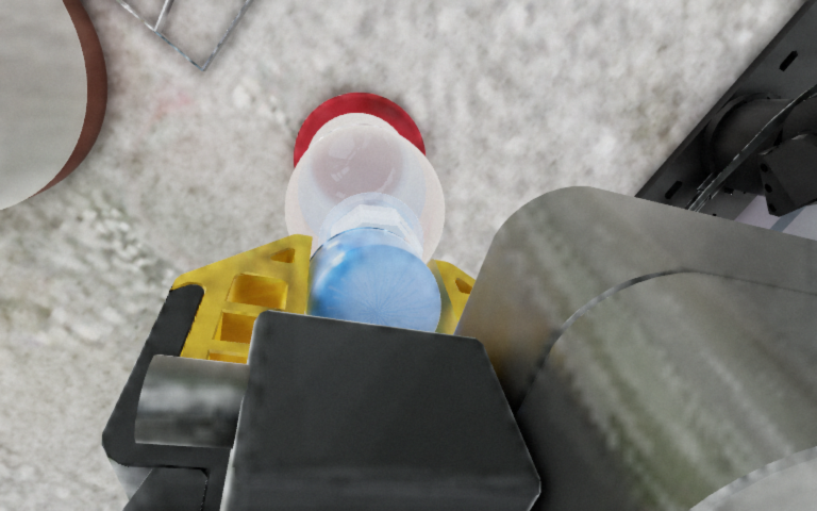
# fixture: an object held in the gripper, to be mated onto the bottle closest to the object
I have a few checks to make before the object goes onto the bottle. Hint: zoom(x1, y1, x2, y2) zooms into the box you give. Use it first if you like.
zoom(250, 160, 480, 390)
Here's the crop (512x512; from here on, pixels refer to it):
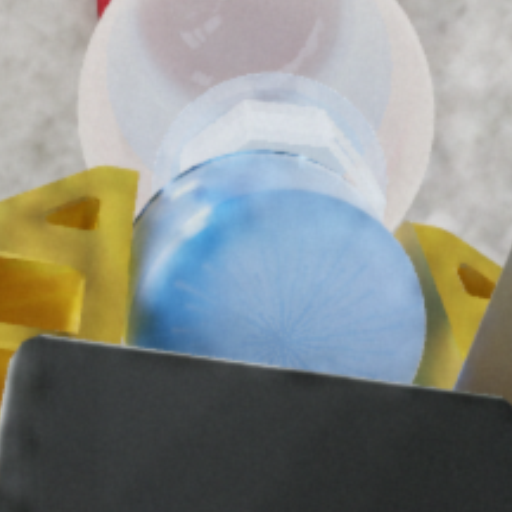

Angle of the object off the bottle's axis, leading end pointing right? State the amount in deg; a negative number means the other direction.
-7

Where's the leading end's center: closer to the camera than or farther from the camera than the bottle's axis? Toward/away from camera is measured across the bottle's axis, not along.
farther

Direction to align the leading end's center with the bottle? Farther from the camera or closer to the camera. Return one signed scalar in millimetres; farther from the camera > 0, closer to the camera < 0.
-3.8

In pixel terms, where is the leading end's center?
[255, 283]

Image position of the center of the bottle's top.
[277, 232]

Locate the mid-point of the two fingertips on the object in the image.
[261, 218]

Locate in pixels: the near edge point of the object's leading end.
[237, 149]

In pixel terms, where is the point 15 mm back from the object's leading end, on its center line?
[276, 328]

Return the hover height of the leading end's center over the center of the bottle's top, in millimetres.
6.0 mm

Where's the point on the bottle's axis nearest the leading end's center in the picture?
[280, 249]

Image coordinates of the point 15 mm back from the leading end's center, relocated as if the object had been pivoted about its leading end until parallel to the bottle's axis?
[260, 334]

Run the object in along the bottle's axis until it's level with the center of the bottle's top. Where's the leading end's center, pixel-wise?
[253, 266]

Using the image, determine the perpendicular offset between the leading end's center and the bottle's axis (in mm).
5.1 mm
